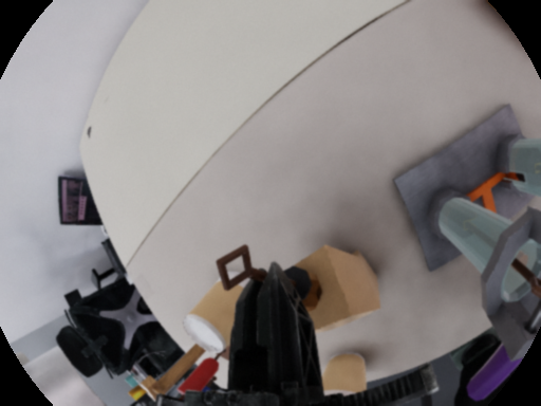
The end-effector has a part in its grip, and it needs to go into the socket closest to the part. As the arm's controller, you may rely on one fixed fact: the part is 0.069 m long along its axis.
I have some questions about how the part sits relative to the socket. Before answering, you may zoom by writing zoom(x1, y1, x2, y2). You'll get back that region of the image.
zoom(110, 160, 350, 400)
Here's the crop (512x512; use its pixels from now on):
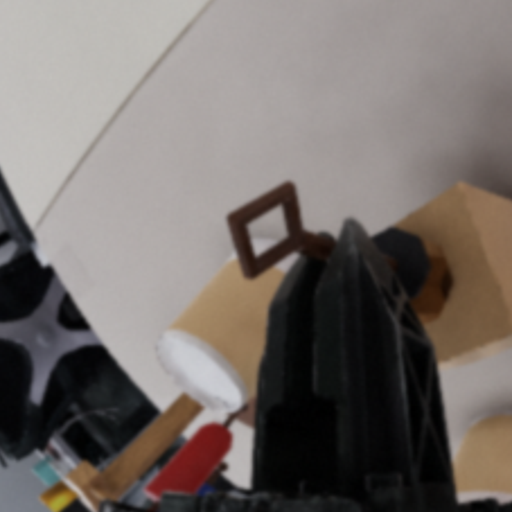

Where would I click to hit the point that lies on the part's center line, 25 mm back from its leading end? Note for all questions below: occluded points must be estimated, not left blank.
[352, 256]

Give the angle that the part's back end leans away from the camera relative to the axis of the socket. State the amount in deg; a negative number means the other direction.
-13

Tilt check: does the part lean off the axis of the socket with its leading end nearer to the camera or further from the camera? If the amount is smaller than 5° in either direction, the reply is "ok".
Further

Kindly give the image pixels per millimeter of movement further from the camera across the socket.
2.4

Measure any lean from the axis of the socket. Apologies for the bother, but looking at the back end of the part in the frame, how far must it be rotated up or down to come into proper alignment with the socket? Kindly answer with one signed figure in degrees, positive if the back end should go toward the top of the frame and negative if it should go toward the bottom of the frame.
-4°

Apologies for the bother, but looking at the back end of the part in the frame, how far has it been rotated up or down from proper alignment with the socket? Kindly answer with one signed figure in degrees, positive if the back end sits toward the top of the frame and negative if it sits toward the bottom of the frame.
+4°

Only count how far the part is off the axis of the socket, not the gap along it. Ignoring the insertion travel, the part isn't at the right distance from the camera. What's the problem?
It's too far from the camera.

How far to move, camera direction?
2 mm toward the camera.

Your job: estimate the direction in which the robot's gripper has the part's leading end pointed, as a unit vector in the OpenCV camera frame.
[0.54, 0.45, 0.71]

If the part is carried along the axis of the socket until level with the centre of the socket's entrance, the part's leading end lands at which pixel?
[409, 269]

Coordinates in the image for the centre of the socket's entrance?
[411, 282]

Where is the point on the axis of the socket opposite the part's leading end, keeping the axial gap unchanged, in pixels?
[396, 281]

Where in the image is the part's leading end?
[394, 267]

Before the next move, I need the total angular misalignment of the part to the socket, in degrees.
14°
